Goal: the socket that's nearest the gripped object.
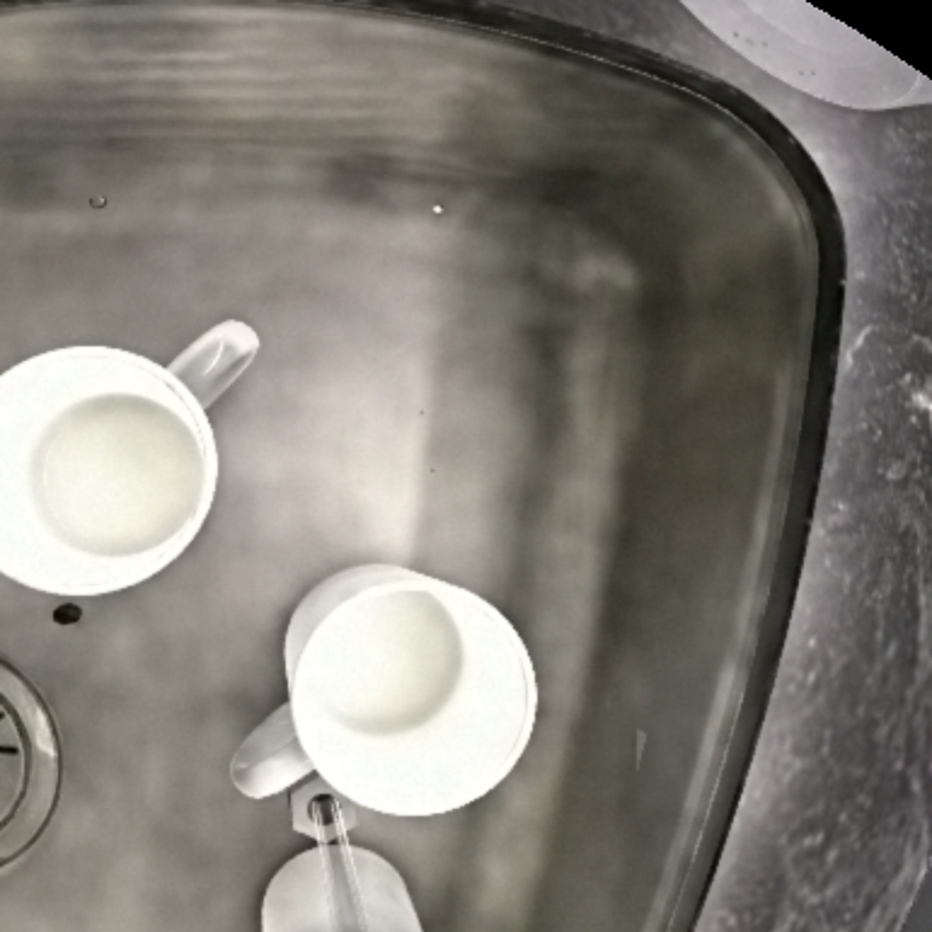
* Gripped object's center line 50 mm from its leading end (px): (337, 862)
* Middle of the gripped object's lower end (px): (325, 806)
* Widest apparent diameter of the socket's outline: 34 px
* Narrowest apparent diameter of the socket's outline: 31 px
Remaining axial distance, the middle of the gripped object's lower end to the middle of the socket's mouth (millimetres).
Hard to tell from this far: roughly 0 to 10 mm. A closer look would help.
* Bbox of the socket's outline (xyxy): [307, 793, 341, 825]
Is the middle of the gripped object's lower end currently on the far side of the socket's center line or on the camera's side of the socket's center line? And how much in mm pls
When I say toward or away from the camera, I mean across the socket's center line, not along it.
Camera's side, 1.8 mm
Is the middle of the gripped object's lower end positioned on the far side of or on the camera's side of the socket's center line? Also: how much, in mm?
Camera's side, 1.8 mm
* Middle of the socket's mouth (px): (324, 809)
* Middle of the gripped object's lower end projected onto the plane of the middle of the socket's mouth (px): (324, 804)
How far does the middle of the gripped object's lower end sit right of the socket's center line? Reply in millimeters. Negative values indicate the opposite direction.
+0.6
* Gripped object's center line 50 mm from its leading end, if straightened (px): (338, 861)
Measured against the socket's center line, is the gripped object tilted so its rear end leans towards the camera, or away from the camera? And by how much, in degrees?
0 degrees
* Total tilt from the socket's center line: 1 degree
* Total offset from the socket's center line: 1.9 mm
